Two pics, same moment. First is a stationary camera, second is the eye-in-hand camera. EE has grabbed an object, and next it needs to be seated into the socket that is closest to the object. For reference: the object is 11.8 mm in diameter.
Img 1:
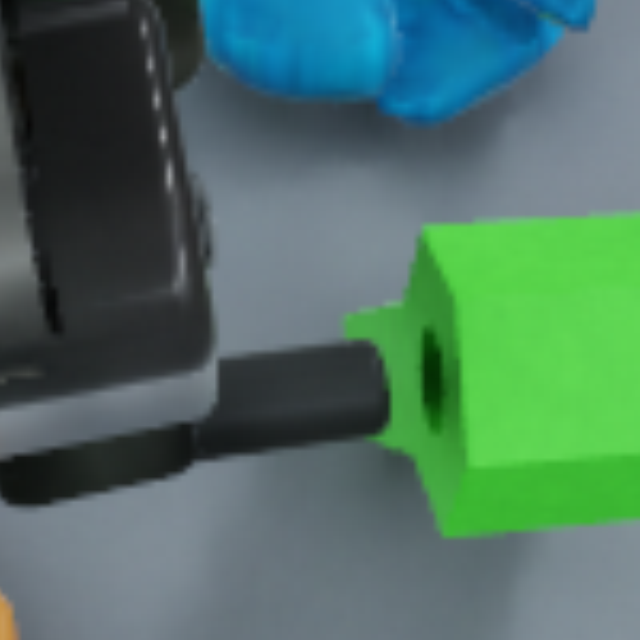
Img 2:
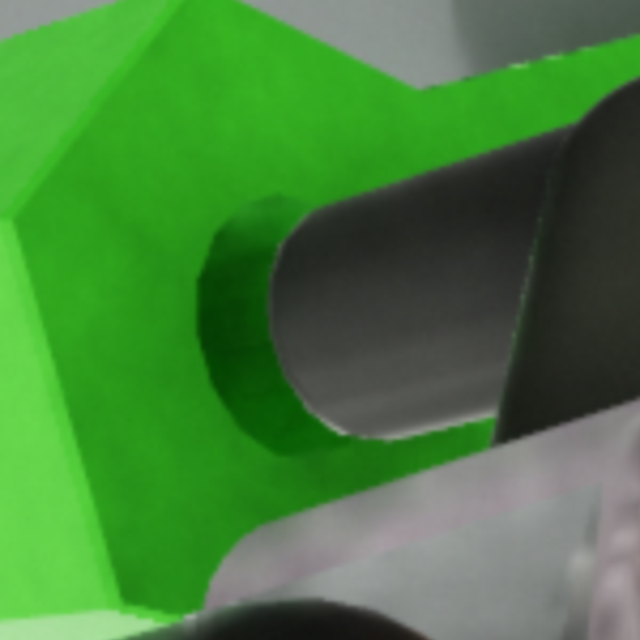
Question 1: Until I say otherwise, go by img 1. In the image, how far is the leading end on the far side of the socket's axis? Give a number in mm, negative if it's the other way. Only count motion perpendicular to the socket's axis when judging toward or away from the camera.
-4.2

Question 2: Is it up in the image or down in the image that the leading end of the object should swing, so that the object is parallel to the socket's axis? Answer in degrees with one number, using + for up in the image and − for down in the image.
-4
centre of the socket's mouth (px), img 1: (431,380)
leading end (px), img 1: (382,385)
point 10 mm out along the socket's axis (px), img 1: (351,386)
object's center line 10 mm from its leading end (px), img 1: (300,396)
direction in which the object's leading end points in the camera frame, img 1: [0.97, -0.11, 0.20]
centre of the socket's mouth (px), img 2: (295,325)
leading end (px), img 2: (339,327)
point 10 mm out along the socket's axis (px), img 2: (438,297)
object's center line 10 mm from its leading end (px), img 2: (489,284)
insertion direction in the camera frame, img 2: [-0.77, 0.18, 0.61]
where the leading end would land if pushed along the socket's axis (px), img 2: (241,346)
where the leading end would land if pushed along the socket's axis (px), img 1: (439,381)

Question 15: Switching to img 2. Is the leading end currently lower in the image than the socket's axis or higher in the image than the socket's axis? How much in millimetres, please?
0.5 mm lower

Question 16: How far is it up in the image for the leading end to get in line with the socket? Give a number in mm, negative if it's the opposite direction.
+0.5
